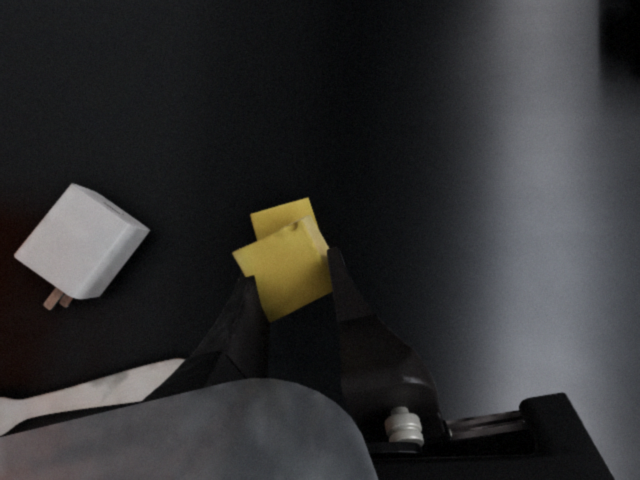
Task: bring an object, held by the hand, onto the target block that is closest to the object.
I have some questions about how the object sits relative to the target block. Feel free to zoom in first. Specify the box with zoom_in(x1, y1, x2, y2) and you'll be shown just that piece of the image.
zoom_in(160, 200, 400, 440)
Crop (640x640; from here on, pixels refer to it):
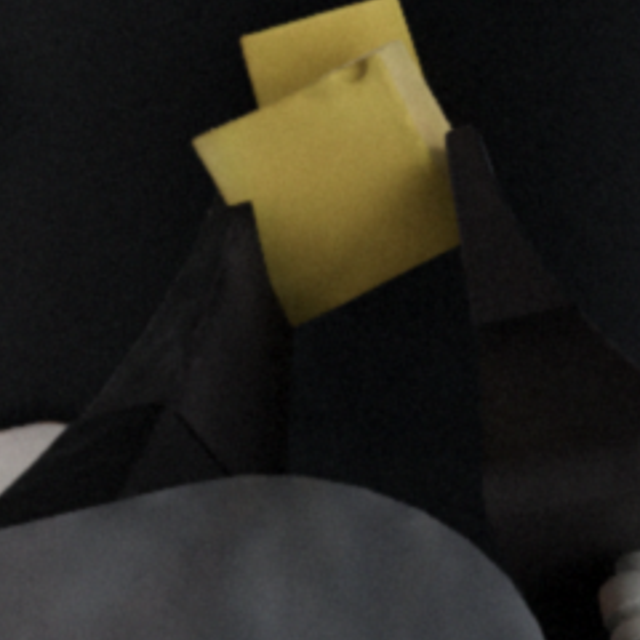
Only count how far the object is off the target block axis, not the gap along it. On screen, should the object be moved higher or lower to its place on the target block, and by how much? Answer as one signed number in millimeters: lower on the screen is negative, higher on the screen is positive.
+13.2 mm
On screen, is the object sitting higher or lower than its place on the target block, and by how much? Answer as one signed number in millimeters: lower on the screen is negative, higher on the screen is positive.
-13.2 mm
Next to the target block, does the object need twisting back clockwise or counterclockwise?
clockwise
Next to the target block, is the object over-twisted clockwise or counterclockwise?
counterclockwise
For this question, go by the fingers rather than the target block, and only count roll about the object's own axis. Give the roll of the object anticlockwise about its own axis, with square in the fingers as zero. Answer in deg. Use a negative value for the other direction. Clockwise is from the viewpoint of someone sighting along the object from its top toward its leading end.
13.9
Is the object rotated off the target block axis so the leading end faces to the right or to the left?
Right
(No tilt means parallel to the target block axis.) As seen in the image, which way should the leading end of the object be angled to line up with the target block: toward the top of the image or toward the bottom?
bottom
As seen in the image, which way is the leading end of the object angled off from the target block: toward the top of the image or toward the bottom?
top
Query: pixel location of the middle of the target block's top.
(340, 92)
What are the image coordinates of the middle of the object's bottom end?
(368, 154)
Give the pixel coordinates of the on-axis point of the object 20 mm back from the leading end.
(349, 175)
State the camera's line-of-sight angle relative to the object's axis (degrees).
14.1 degrees
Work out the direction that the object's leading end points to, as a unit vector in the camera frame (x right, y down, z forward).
[0.11, -0.12, 0.99]
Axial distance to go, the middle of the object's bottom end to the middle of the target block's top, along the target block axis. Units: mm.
Can't tell exactly from nearly end-on: probably 5 to 24 mm. A side view would help.
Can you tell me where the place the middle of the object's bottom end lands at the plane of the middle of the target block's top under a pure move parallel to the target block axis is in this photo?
(369, 156)
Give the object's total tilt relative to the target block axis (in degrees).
15.0 degrees
